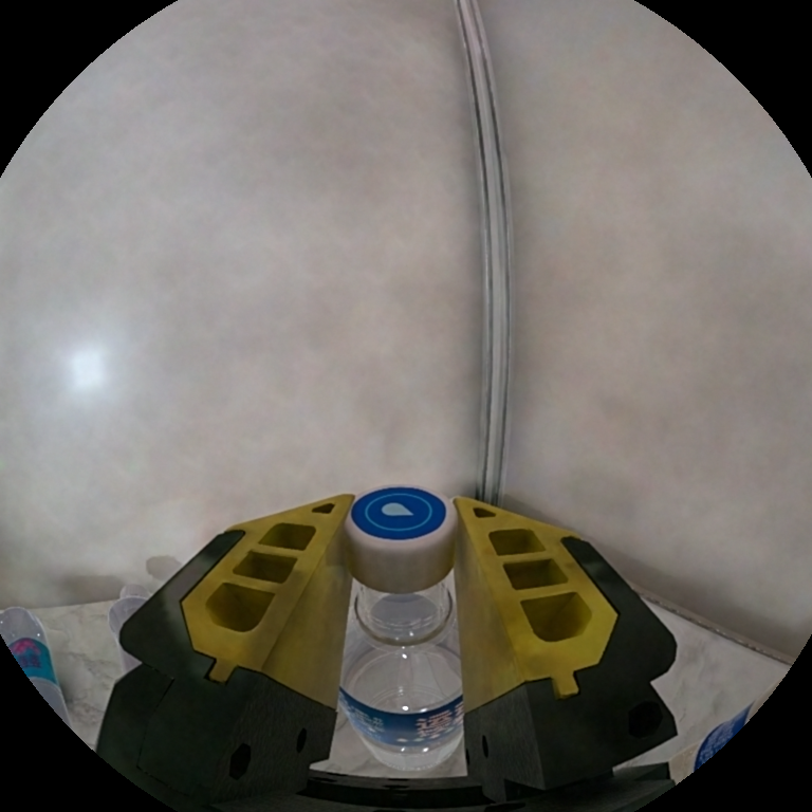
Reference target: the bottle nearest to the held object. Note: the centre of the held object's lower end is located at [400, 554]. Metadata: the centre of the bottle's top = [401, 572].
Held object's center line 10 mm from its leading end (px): [399, 526]
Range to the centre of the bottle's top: 9.6 cm
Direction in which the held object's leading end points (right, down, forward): [0.02, 0.96, 0.27]
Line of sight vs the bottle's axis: 44°
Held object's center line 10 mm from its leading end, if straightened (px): [398, 526]
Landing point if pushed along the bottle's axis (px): [400, 568]
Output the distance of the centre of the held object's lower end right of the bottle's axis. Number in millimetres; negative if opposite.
-0.1
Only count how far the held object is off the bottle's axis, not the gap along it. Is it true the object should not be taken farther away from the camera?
Yes
